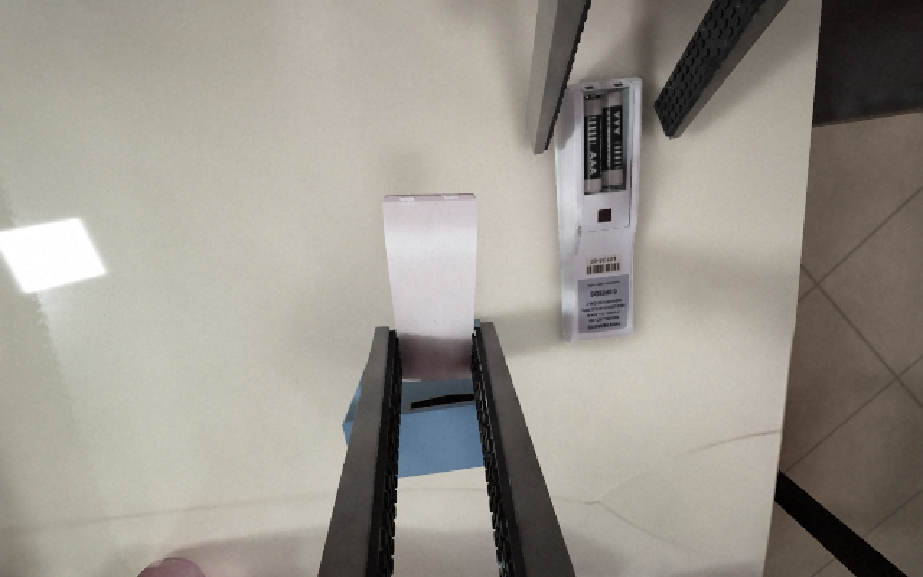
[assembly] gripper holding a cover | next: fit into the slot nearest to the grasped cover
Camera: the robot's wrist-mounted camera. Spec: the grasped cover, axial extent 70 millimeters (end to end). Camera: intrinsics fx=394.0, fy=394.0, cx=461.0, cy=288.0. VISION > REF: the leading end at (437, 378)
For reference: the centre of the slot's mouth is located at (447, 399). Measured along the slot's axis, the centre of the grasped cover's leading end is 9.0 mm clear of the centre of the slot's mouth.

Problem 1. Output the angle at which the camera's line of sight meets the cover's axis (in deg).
42°
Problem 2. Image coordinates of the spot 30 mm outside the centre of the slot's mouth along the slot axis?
(437, 324)
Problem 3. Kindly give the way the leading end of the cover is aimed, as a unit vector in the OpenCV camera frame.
[-0.01, 0.82, 0.57]
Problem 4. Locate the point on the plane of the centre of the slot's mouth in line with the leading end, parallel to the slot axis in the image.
(440, 400)
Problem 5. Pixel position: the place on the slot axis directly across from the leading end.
(444, 377)
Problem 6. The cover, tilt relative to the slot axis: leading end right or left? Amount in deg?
left, 4°
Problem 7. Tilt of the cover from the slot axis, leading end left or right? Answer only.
left
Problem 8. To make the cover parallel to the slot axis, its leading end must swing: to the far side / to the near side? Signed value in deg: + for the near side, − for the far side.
20
